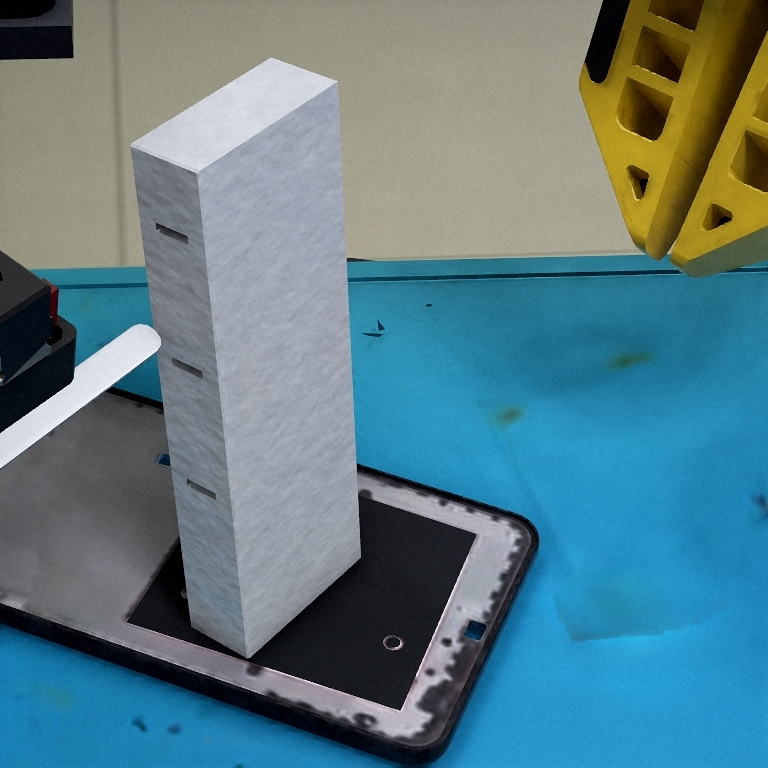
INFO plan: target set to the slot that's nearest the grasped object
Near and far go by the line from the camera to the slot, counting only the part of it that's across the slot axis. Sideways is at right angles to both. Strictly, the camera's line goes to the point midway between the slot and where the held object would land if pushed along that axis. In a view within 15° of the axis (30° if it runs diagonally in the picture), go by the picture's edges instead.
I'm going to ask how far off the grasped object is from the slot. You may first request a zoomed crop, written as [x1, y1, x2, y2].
[60, 220, 280, 440]
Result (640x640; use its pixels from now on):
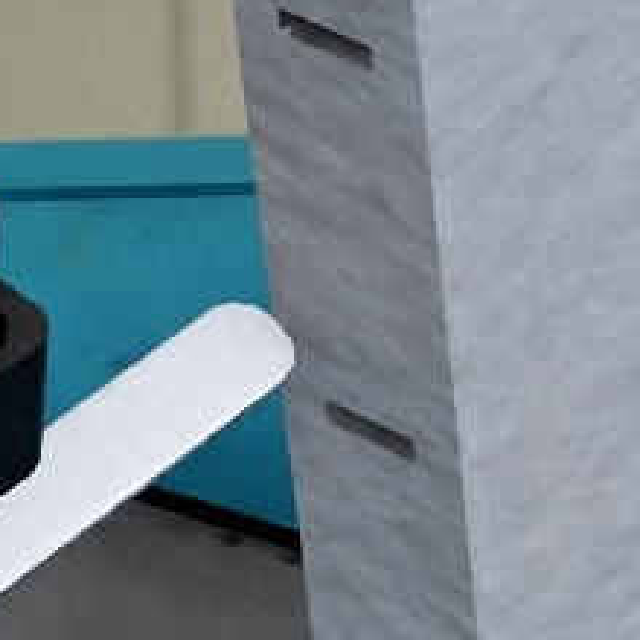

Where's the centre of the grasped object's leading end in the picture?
(276, 325)

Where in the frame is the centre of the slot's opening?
(370, 431)

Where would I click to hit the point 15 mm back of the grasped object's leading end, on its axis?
(116, 442)

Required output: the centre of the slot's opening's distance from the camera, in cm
36.6 cm

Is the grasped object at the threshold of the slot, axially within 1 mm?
Yes

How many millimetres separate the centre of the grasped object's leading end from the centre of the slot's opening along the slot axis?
0.4 mm

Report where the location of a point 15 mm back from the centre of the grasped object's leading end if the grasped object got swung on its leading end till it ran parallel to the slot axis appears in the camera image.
(115, 439)

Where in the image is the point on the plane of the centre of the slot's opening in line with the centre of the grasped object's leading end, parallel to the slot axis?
(281, 321)

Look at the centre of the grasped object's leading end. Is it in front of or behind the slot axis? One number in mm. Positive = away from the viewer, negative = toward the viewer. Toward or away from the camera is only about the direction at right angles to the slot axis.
0.9

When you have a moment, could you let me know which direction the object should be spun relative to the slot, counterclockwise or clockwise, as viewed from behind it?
Counterclockwise

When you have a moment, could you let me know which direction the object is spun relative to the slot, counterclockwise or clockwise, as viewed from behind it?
Clockwise

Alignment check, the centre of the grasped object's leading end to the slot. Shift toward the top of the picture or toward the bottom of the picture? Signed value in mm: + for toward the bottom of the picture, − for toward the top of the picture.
9.2

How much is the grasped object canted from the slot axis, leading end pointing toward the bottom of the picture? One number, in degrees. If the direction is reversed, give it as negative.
-1
